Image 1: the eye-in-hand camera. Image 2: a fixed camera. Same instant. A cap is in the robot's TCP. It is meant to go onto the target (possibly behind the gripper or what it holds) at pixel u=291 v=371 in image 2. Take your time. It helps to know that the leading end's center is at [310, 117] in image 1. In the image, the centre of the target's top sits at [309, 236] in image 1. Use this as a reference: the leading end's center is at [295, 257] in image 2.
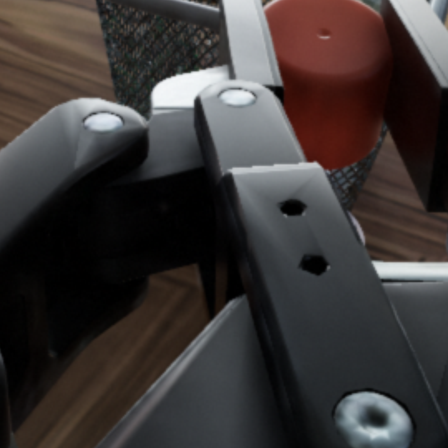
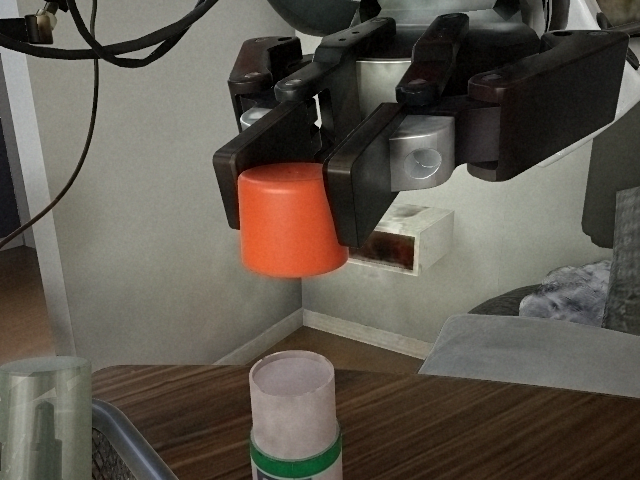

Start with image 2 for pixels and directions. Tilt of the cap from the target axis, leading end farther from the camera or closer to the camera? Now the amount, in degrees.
0 degrees

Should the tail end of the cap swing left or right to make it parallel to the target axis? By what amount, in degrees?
1 degree left

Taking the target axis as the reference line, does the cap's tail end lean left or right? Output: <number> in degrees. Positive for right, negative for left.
+1

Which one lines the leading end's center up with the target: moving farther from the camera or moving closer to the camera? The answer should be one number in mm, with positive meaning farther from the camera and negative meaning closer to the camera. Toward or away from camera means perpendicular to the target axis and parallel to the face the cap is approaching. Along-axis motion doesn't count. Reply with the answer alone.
+3
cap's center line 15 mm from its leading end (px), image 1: [319, 60]
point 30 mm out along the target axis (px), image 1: [329, 139]
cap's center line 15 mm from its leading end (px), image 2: [293, 198]
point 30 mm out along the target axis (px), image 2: [285, 269]
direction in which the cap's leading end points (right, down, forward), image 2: [0.02, 0.95, 0.31]
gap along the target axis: 34 mm
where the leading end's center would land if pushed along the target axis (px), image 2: [301, 378]
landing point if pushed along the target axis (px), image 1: [289, 230]
